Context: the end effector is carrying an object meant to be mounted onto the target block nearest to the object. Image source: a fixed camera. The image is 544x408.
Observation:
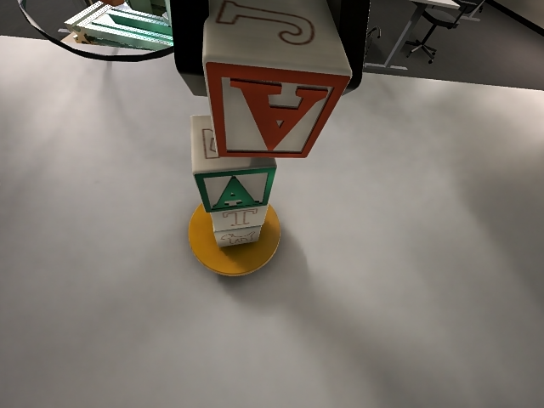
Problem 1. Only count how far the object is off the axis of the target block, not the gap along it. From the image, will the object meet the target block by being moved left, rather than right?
Yes

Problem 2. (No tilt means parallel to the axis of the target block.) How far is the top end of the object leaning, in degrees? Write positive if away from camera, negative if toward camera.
-8°

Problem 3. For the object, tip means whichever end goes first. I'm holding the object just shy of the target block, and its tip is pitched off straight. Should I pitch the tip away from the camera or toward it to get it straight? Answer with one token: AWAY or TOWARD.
TOWARD

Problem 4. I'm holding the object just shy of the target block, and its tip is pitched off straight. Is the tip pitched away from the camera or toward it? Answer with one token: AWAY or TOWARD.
AWAY

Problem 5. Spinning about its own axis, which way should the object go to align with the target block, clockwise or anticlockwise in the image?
It should go anticlockwise.
